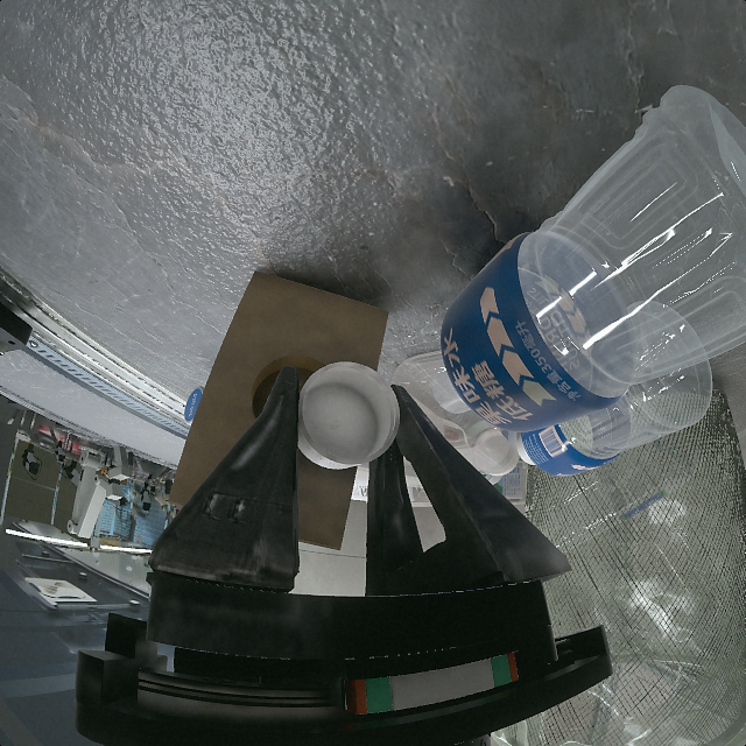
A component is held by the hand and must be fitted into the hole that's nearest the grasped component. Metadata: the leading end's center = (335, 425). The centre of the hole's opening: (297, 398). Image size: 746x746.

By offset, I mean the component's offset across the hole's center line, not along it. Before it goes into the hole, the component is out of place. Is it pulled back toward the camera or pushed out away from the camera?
Pulled back
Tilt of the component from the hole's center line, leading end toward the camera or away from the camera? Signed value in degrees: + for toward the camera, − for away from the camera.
-2
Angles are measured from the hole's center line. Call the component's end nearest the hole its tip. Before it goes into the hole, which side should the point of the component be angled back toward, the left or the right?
It should be angled back toward the right.
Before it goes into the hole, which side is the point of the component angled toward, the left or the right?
It's angled toward the left.
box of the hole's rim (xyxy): [250, 355, 344, 444]
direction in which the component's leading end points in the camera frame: [-0.31, 0.33, 0.89]
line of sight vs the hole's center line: 19°
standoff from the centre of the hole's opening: 14 mm
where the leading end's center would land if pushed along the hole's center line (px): (328, 434)
